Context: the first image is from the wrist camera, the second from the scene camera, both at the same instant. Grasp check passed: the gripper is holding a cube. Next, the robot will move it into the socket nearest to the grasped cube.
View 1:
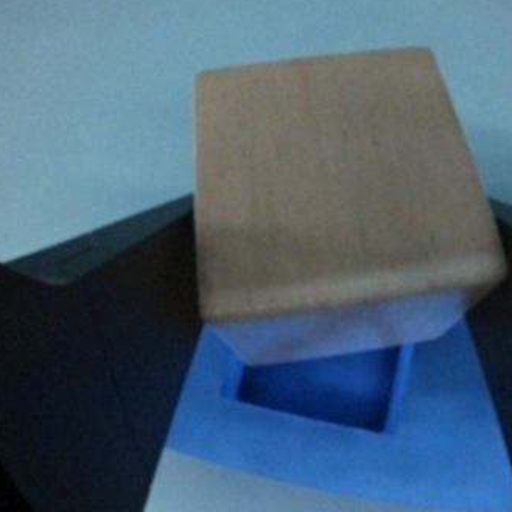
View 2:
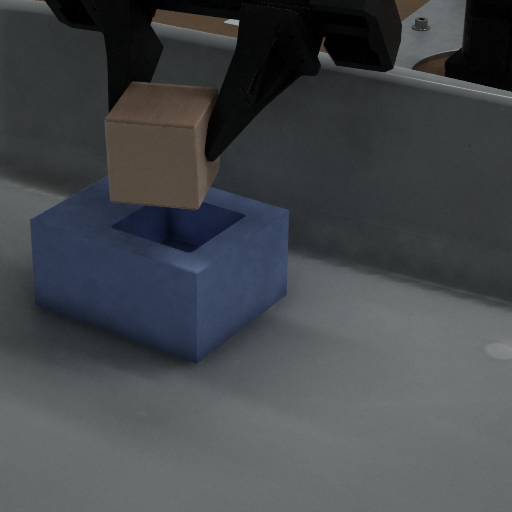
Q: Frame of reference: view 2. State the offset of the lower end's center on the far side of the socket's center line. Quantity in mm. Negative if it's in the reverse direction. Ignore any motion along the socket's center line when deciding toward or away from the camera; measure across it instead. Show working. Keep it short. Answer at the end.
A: Lower end at (166, 185), socket at (178, 221)
Gap along the axis ≈ 25.7 mm
Pushed straight in, it lands at (166, 231)
Its miss has a component of 10.5 px nearer to the camera
Scale that way ≈ 0.89 px/mm
Offset = 10.5 / 0.89 = 11.8 mm
Answer: -11.8
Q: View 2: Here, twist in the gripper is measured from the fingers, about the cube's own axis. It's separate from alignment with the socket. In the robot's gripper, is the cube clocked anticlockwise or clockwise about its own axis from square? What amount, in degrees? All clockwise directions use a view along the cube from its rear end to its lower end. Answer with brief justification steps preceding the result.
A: Across its lower end, its midline runs from (123, 181) to (210, 189)
Square in the fingers, that would run from (125, 178) to (208, 192)
So it's rolled about 9° anticlockwise
Answer: anticlockwise, 9°
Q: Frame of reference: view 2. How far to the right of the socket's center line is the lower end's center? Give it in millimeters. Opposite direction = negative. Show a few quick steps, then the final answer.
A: Lower end at (166, 185), socket at (178, 221)
Gap along the axis ≈ 25.7 mm
Pushed straight in, it lands at (166, 231)
Its miss has a component of 12.0 px to the left
Scale that way ≈ 1.97 px/mm
Offset = 12.0 / 1.97 = 6.1 mm
Answer: -6.1
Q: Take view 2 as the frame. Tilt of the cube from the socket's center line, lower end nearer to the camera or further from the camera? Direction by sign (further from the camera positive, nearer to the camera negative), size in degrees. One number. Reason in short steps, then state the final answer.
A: Lower end at (166, 185)
30 mm back along its center line: (163, 131)
If it were straight, that would be at (165, 130)
The difference has a component of 0.9 px nearer to the camera
At about 0.81 px/mm, that's 0.9 / 0.81 = 1.1 mm
Its rear end leans asin(1.1 / 30) = 2° that way, so its lower end points further from the camera
Answer: +2
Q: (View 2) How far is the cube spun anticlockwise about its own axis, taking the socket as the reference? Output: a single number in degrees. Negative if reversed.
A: +21
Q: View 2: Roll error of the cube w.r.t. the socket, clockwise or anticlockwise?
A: anticlockwise
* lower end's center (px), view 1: (330, 259)
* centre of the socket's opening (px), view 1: (326, 331)
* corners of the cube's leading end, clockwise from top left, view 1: (230, 187), (400, 165), (441, 338), (245, 367)
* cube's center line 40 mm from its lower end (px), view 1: (335, 173)
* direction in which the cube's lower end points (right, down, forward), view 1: [0.05, 0.44, 0.90]
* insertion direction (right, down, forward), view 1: [0.07, 0.39, 0.92]
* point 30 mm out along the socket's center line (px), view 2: (178, 167)
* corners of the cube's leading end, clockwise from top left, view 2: (135, 161), (221, 168), (198, 211), (109, 203)
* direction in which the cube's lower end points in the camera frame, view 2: [0.01, 0.86, 0.50]
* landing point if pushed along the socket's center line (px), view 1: (329, 286)
